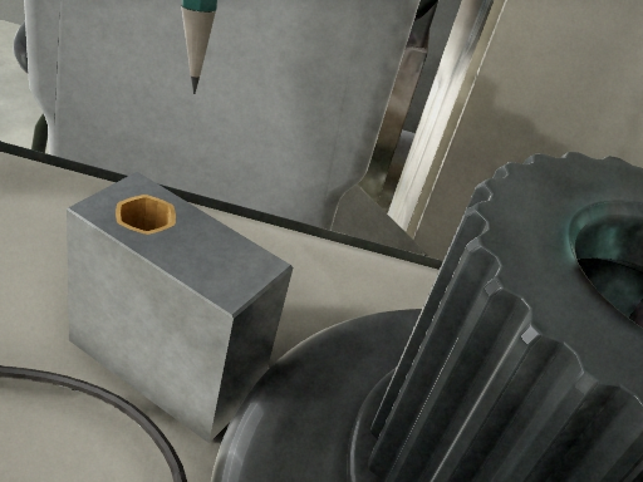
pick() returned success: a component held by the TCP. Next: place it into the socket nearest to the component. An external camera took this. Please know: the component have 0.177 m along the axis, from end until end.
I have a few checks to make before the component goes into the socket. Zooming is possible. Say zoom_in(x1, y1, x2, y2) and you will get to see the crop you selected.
zoom_in(20, 0, 350, 330)
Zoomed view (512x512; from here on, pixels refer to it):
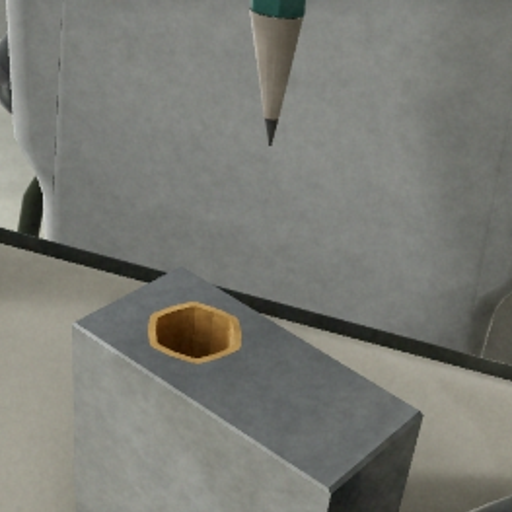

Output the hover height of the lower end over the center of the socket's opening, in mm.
32.2 mm

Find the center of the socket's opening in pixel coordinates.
[195, 331]

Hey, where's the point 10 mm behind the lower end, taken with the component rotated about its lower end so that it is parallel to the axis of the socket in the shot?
[277, 78]

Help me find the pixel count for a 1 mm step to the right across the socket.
6.7

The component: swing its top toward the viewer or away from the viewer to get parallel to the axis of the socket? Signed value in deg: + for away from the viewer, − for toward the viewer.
-10

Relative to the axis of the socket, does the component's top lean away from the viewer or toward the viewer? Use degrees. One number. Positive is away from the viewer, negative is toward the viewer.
10

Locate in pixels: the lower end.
[270, 145]

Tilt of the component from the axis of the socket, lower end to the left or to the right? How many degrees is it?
Right, 3 degrees

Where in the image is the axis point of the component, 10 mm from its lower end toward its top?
[274, 73]

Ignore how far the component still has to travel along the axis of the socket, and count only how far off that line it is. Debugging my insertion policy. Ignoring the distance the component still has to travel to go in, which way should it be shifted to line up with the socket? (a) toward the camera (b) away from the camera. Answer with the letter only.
a

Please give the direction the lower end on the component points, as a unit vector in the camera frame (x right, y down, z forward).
[-0.14, 0.86, 0.49]
